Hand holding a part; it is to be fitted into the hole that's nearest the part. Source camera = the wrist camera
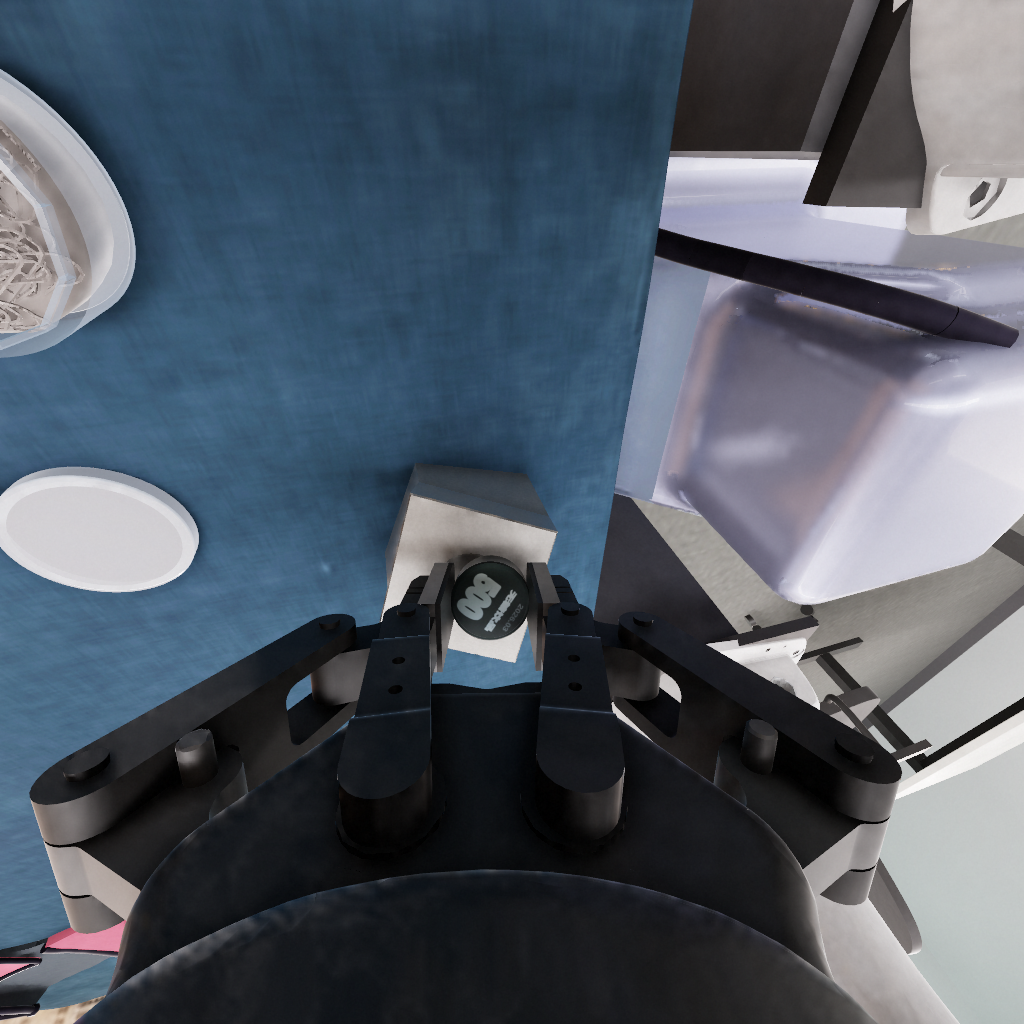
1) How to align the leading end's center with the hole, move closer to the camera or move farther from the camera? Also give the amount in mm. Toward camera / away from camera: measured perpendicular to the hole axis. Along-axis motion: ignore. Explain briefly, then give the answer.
Leading end at (490, 591), hole at (470, 588)
Gap along the axis ≈ 3.2 mm
Pushed straight in, it lands at (490, 587)
Its miss has a component of 0.8 px closer to the camera
Scale that way ≈ 2.37 px/mm
Offset = 0.8 / 2.37 = 0.3 mm
So: 0.3 mm farther

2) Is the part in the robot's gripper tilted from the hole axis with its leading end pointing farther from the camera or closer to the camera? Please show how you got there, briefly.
If it were straight, the part would be seen about 25° from end-on
It's seen about 13° from end-on
Its rear end leans 25 - 13 = 12° closer to the camera, so its leading end points farther from the camera
So: farther
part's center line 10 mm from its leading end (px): (490, 597)
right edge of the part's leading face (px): (527, 591)
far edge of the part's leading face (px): (489, 627)
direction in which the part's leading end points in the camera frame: [-0.04, -0.05, 1.00]
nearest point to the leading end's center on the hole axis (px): (470, 592)
